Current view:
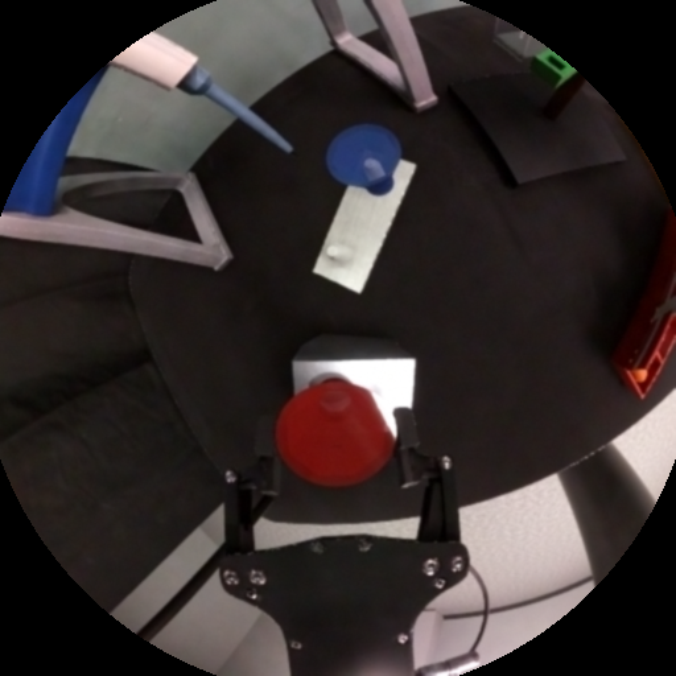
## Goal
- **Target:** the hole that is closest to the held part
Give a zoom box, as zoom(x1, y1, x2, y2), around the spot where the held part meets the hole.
zoom(250, 340, 400, 490)
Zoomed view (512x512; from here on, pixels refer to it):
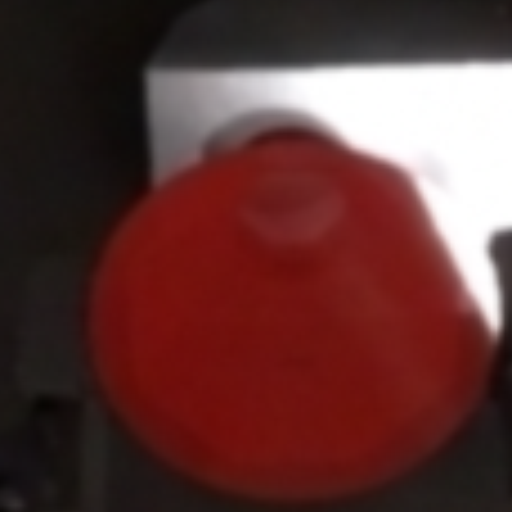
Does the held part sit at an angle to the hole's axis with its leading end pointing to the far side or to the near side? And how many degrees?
Far side, 5°
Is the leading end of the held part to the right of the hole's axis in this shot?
Yes
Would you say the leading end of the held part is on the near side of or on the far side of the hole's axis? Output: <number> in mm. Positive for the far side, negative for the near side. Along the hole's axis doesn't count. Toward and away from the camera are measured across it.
-0.1
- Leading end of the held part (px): (291, 193)
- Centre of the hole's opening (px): (276, 191)
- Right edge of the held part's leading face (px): (360, 191)
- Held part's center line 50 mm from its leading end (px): (293, 306)
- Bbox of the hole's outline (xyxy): [188, 107, 364, 269]
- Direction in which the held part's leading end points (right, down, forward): [-0.02, -0.07, 1.00]
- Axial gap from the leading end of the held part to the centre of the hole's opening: 1.3 mm
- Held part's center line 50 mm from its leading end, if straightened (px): (297, 332)
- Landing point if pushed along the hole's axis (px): (290, 191)
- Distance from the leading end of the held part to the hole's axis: 2.9 mm
